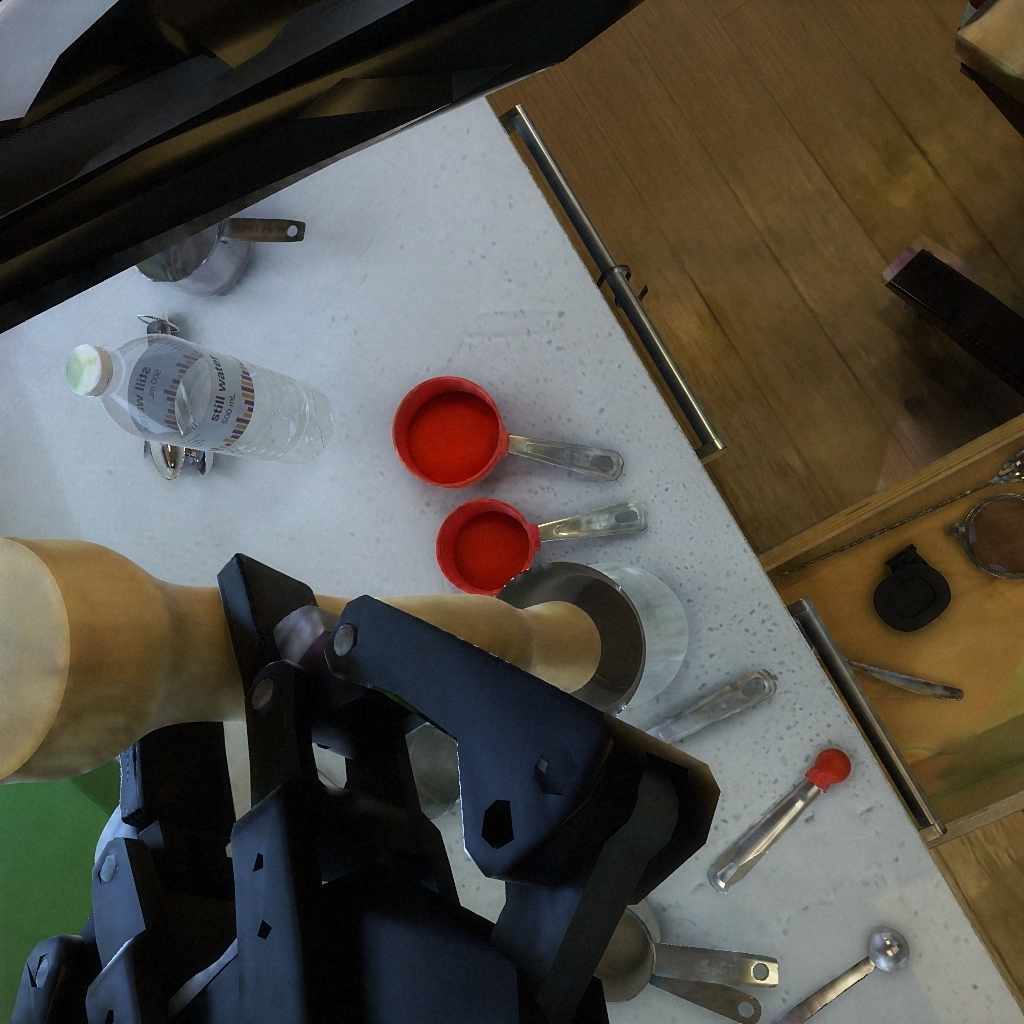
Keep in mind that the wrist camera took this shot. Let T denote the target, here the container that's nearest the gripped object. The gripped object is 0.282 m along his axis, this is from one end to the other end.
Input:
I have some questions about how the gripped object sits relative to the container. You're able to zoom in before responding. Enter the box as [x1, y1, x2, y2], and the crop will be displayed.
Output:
[430, 480, 740, 790]
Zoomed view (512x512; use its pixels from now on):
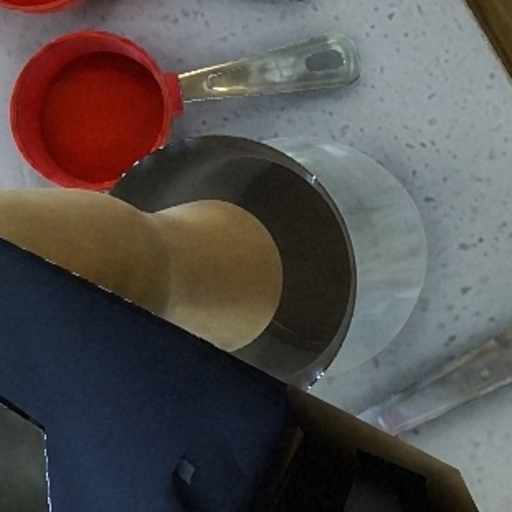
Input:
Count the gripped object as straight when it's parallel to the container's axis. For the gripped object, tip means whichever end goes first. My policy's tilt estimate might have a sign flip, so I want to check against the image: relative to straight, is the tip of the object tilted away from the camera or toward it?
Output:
The tip is tilted toward the camera.
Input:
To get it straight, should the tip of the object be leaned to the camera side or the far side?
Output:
Lean it 1.9° to the far side.
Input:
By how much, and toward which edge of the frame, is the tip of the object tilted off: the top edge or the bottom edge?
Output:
3.6° toward the bottom edge
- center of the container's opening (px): [217, 275]
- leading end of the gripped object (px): [211, 276]
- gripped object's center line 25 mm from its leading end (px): [180, 277]
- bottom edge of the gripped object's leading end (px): [227, 351]
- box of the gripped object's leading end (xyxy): [141, 201, 283, 352]
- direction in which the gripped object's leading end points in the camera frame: [0.37, 0.14, 0.92]
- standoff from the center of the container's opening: 5.7 mm
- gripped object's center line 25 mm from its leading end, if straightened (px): [185, 282]
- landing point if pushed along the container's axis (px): [216, 275]
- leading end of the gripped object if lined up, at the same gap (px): [211, 276]
